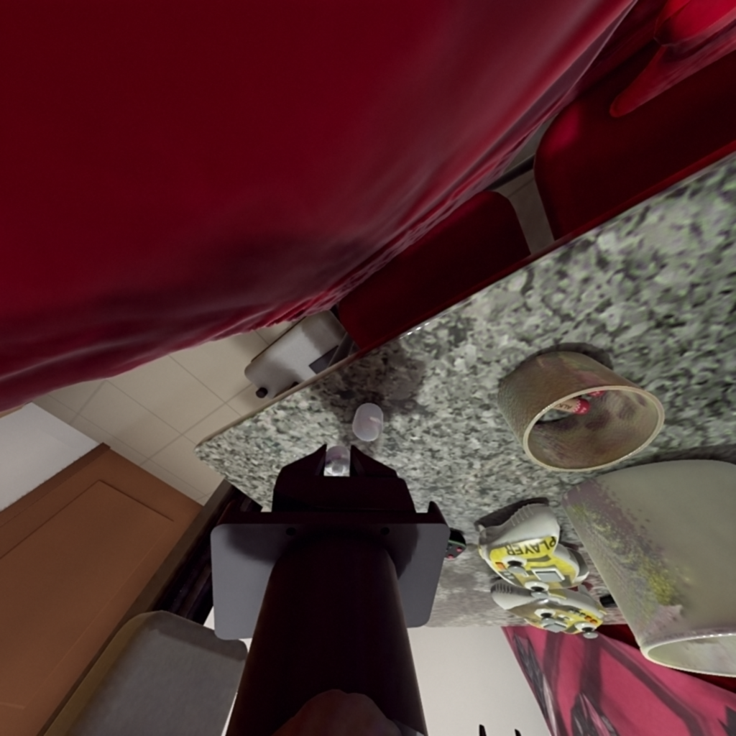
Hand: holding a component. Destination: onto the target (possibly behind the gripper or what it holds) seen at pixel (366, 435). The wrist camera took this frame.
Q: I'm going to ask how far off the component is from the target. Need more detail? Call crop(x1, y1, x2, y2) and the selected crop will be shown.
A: crop(260, 390, 380, 510)
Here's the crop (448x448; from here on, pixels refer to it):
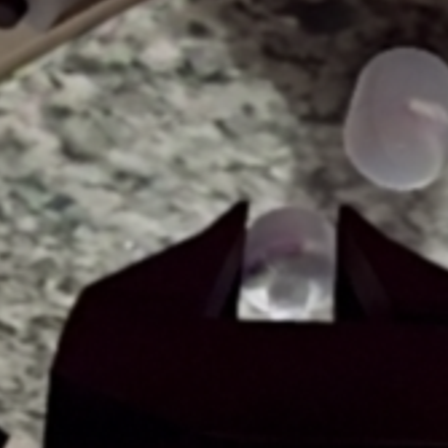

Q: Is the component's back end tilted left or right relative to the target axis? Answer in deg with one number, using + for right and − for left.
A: 10

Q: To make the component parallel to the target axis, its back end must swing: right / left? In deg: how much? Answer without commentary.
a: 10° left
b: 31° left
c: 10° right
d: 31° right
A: a

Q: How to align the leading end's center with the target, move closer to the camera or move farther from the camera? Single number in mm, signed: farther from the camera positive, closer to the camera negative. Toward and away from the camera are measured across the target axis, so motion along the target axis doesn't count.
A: -17.4

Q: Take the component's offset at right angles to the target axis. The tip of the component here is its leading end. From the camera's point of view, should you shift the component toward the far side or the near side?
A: The near side

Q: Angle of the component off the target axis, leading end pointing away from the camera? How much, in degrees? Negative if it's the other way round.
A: 7
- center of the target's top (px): [396, 167]
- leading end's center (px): [290, 239]
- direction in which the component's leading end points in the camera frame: [-0.09, -0.42, 0.91]
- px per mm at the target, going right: 4.0
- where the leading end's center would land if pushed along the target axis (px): [302, 195]
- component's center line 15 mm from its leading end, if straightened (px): [275, 293]
